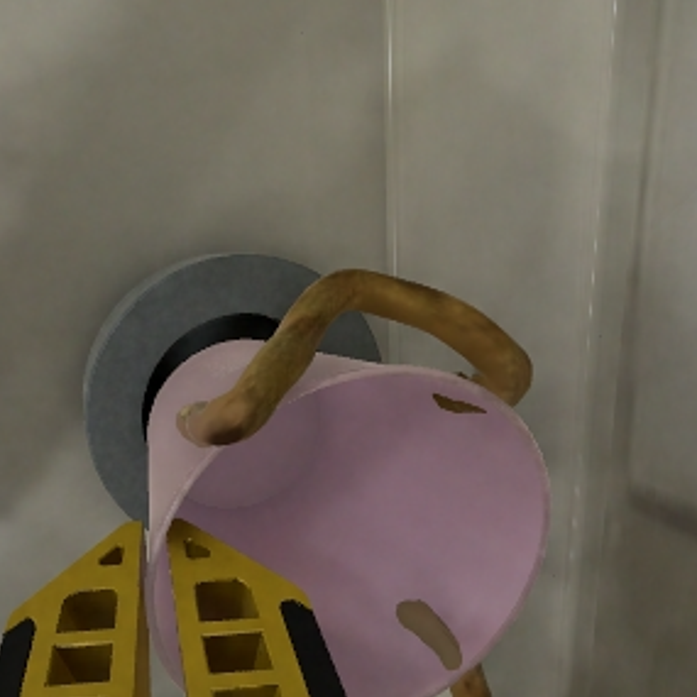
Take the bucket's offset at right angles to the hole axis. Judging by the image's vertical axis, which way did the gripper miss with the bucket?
Down
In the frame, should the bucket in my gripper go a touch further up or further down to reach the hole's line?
up
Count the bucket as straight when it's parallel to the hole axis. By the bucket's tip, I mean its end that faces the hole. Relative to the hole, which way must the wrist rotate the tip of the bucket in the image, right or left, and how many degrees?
Right, 2 degrees
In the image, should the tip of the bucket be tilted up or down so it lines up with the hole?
down
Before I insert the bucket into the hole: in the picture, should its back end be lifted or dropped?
Lifted
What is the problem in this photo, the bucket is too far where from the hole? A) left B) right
A
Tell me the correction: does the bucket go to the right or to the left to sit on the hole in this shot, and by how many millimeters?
To the right, 2.9 millimeters
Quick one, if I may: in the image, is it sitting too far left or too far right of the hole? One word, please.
left
